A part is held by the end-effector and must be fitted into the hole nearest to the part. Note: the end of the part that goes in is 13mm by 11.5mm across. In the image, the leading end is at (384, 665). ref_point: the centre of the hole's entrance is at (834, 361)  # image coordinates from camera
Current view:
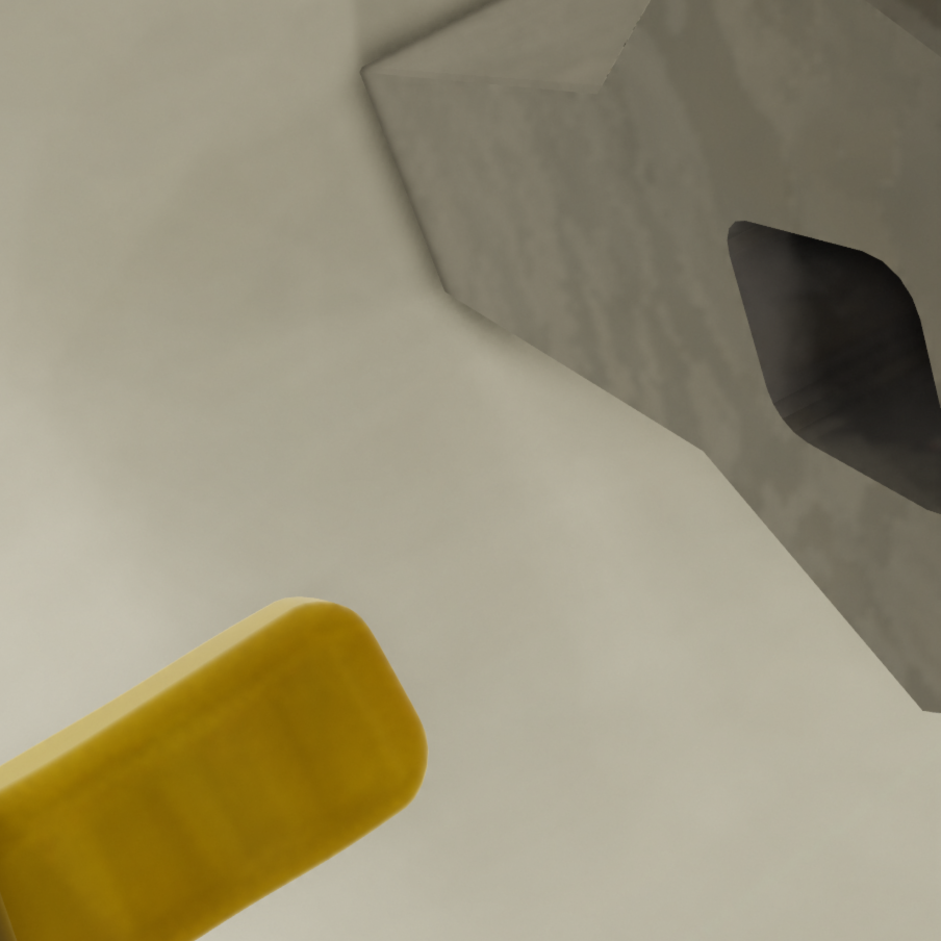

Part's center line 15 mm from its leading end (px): (138, 813)
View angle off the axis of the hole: 64 deg
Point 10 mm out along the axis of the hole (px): (673, 444)
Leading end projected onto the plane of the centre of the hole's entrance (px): (867, 414)
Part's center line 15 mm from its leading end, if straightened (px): (132, 797)

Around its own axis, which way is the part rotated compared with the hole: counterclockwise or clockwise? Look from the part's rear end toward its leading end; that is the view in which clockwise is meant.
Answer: Counterclockwise

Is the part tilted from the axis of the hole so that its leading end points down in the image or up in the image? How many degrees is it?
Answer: 3 deg up

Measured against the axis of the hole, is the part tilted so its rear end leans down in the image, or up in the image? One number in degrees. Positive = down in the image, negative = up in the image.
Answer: 3

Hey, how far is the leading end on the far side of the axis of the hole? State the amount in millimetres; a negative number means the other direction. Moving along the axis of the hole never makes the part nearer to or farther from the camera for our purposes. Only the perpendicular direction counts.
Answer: -0.2

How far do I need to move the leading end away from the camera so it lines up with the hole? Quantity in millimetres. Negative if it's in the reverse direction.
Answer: 0.2

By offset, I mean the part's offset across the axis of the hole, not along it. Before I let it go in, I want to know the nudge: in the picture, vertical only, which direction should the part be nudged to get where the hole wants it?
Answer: Up

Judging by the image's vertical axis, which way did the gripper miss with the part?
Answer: Down

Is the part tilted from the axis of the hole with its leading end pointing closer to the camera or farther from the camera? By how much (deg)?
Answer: 4 deg farther

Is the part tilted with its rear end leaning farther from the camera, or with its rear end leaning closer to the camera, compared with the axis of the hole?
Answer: Closer

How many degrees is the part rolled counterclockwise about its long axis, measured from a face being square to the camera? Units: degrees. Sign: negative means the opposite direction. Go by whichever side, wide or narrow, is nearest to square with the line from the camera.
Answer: -11
